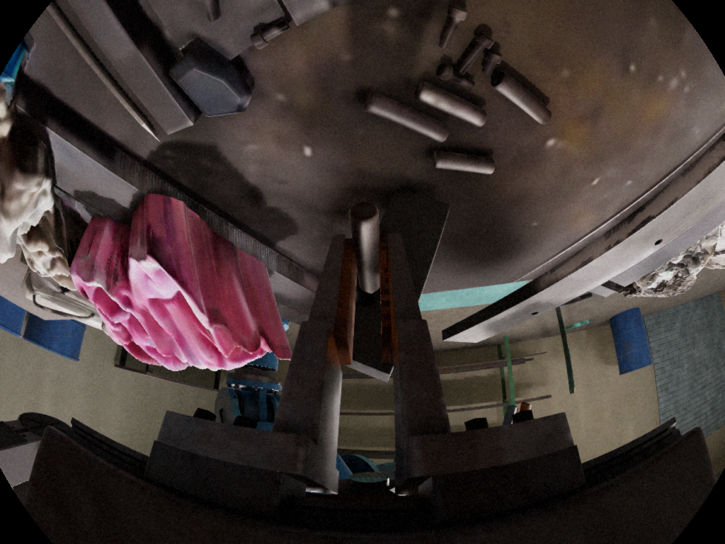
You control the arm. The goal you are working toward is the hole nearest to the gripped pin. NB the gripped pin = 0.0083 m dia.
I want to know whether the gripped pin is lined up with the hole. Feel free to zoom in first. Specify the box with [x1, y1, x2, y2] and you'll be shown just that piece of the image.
[320, 230, 420, 330]
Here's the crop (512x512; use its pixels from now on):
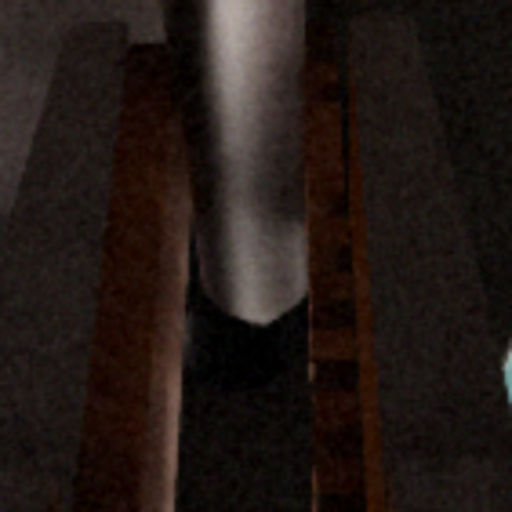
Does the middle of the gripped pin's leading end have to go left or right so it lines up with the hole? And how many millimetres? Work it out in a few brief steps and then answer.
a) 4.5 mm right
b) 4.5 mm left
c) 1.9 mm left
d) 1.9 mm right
Leading end at [260, 312], hole at [238, 337]
Gap along the axis ≈ 4.8 mm
Pushed straight in, it lands at [261, 335]
Its miss has a component of 23.4 px right
Scale that way ≈ 12.31 px/mm
Offset = 23.4 / 12.31 = 1.9 mm
Answer: c
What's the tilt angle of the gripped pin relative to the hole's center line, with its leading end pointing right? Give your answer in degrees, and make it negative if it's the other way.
+1
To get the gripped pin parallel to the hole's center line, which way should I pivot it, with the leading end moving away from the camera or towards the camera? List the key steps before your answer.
Leading end at [260, 312]
30 mm back along its center line: [237, 62]
If it were straight, that would be at [247, 108]
The difference has a component of 49.4 px away from the camera
At about 13.79 px/mm, that's 49.4 / 13.79 = 3.6 mm
Its back end leans asin(3.6 / 30) = 7° that way, so its leading end points towards the camera
Answer: away
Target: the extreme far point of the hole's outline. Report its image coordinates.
[234, 285]
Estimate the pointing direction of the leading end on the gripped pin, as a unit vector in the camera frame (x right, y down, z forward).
[0.07, 0.57, 0.82]
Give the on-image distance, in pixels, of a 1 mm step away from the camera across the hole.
11.3
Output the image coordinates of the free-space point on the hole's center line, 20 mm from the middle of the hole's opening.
[227, 224]
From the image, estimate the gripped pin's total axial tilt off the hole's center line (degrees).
7
